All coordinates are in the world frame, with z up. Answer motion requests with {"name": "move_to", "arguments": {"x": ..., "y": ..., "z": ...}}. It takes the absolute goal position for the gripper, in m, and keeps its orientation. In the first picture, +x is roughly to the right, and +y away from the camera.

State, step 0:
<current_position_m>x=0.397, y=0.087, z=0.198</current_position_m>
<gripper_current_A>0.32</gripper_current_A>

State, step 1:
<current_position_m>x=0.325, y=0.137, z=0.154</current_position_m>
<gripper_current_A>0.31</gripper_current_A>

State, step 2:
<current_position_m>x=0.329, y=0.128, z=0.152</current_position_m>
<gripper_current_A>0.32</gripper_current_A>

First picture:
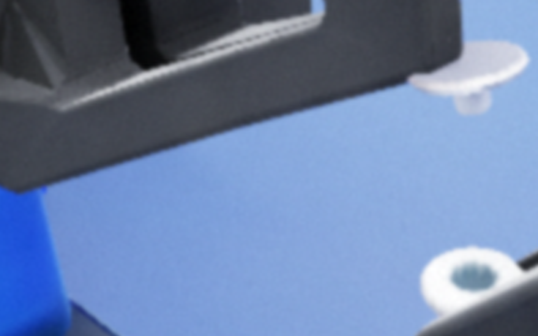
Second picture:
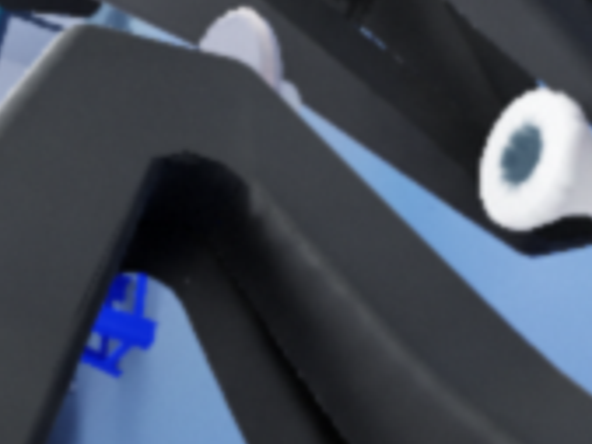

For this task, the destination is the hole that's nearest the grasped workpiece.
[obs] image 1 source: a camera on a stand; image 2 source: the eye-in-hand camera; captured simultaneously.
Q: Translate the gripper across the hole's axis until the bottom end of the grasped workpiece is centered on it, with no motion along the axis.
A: {"name": "move_to", "arguments": {"x": 0.329, "y": 0.125, "z": 0.152}}

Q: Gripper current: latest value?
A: 0.32 A

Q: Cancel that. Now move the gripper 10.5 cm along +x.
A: {"name": "move_to", "arguments": {"x": 0.434, "y": 0.128, "z": 0.152}}
